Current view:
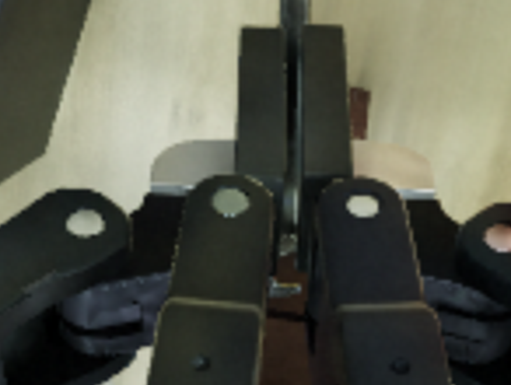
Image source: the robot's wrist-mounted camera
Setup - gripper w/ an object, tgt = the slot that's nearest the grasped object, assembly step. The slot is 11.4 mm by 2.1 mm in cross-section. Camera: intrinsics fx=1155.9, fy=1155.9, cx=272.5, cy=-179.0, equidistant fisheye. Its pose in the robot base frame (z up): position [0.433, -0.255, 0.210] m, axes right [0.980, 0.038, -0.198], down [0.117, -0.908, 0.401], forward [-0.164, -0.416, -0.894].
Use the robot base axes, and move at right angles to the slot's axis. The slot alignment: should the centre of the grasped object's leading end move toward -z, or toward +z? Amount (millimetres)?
+z, 3.6 mm
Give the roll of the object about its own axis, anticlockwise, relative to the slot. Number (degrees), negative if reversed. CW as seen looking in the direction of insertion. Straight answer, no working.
+12
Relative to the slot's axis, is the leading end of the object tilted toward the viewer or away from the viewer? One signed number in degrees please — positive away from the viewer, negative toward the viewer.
-14
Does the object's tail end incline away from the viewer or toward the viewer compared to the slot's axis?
away
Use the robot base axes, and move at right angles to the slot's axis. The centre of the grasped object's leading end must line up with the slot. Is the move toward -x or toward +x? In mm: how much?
+x, 3.5 mm
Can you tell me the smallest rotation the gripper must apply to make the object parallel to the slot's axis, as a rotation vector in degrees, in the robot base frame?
[14, 0, -2]
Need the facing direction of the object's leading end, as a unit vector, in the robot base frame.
[0.04, -0.97, 0.24]
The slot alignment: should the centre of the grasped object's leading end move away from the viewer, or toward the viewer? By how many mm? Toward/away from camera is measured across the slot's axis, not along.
toward, 4.0 mm
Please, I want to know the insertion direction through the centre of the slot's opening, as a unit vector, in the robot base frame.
[0.00, -1.00, 0.00]
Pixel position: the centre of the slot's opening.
x=293, y=316
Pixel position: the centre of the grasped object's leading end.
x=277, y=296
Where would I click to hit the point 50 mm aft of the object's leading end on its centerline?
x=293, y=45
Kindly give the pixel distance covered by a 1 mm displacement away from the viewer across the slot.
4.1
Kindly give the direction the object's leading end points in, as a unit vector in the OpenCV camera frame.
[-0.05, 0.98, 0.18]
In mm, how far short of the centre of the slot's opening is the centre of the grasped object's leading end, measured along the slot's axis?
0.8 mm
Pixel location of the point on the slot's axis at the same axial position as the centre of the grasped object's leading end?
x=293, y=314
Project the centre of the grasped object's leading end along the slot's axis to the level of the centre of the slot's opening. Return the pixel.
x=277, y=299
